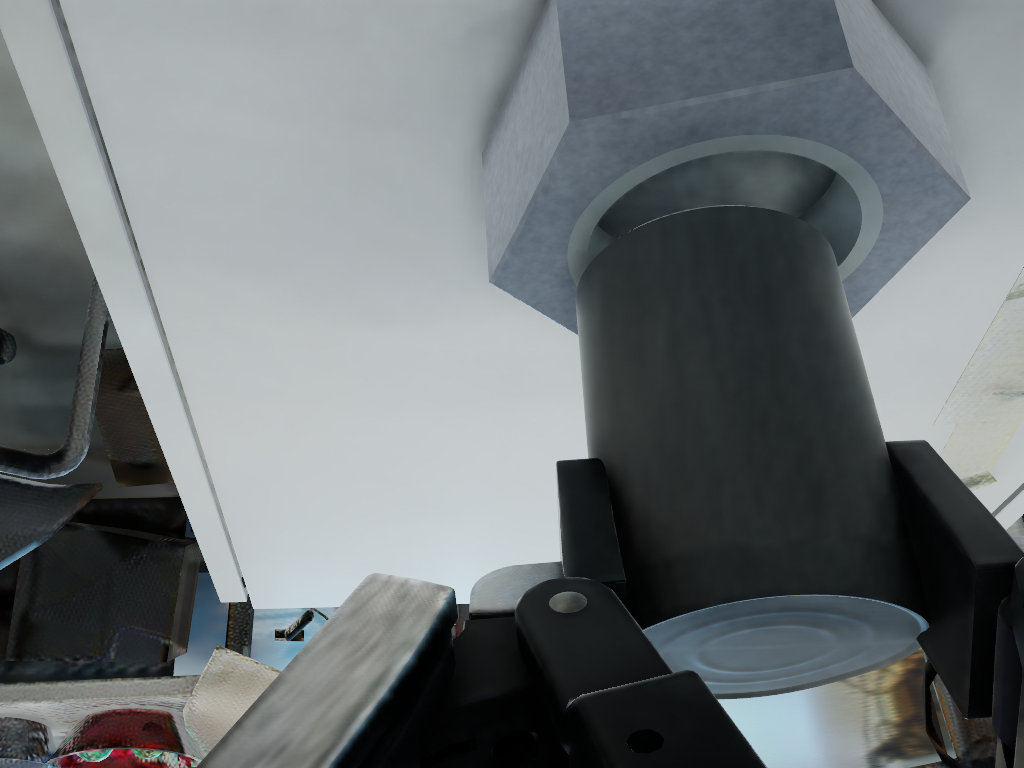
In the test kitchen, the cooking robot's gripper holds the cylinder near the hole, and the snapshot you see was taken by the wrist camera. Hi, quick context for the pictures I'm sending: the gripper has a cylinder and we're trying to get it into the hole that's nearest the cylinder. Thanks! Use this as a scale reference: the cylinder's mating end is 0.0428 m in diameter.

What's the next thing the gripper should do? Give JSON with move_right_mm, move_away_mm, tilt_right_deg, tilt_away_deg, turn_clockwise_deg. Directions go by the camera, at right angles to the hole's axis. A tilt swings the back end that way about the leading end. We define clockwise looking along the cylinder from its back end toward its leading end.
{"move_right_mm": 4.2, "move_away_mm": -4.6, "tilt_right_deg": 0, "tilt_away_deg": 0, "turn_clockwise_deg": 0}
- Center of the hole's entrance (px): (722, 244)
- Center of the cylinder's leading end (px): (703, 285)
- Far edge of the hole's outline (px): (735, 317)
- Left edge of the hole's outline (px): (589, 271)
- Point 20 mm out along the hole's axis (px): (742, 348)
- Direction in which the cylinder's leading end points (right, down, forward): [-0.05, -0.85, 0.52]
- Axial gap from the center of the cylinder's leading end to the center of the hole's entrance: 4.0 mm
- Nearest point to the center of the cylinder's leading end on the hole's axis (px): (726, 264)
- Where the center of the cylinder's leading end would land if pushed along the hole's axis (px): (700, 266)
